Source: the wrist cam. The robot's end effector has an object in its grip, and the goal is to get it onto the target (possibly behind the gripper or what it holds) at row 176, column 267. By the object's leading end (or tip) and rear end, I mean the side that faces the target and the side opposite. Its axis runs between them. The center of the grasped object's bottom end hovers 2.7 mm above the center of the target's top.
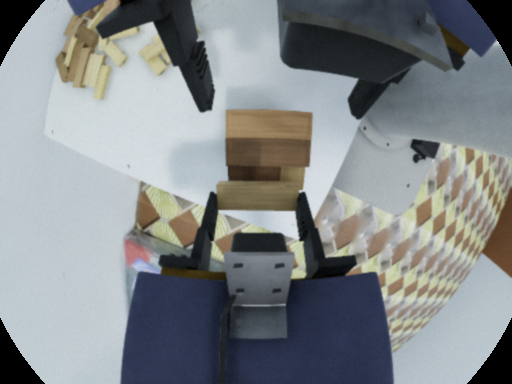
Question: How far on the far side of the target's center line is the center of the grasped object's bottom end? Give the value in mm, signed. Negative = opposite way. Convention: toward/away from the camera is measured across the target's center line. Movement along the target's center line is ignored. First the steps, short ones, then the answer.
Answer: Leading end at (257, 193), target at (267, 176)
Gap along the axis ≈ 2.7 mm
Pushed straight on, it lands at (257, 192)
Its miss has a component of 14.3 px further from the camera
Scale that way ≈ 1.11 px/mm
Offset = 14.3 / 1.11 = 12.9 mm
=> 12.9
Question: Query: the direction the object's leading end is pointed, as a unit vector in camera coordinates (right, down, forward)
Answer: [0.00, -0.33, 0.95]
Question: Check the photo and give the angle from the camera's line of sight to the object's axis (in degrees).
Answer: 19
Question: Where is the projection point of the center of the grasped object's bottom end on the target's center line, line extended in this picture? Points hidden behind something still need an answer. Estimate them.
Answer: (267, 176)
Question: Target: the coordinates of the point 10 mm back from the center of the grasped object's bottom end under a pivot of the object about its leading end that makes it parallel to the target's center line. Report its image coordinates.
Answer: (257, 197)
